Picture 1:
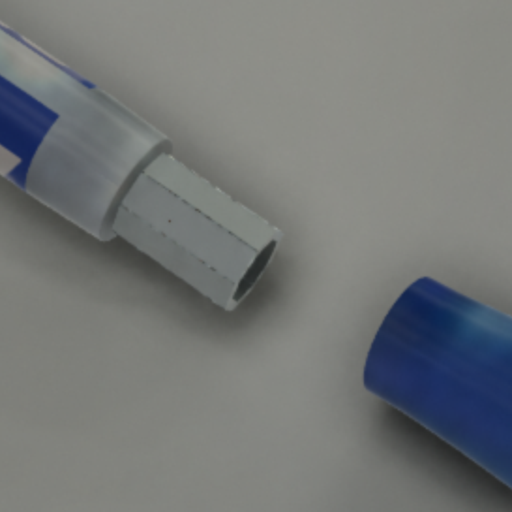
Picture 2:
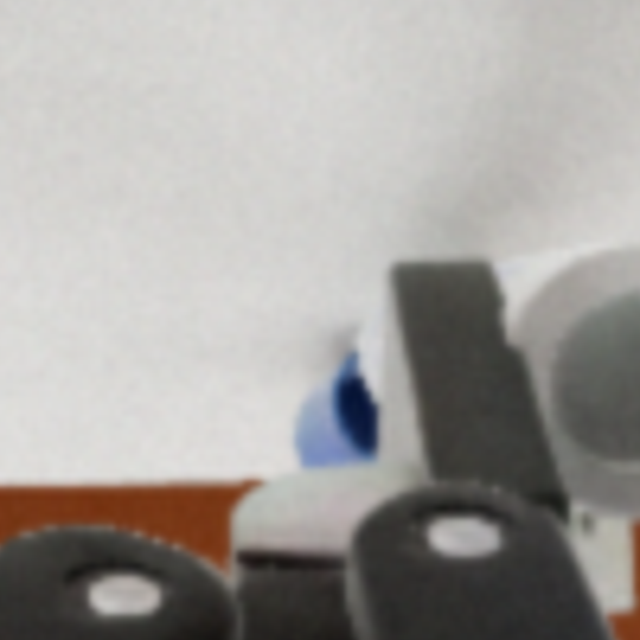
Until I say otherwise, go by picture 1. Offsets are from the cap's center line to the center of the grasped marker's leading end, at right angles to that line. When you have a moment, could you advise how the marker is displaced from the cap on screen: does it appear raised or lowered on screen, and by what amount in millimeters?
Lowered, 2.0 mm
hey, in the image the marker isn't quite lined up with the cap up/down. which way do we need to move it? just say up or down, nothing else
up
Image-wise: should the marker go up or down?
Up
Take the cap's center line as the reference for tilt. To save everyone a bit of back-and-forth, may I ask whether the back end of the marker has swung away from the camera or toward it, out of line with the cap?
Toward
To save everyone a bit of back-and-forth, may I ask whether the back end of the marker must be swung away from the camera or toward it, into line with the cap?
Away
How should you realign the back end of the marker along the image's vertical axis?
Tilt it down
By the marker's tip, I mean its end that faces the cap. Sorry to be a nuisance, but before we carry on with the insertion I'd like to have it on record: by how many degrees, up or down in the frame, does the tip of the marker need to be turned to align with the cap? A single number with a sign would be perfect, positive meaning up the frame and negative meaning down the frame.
+4.9°
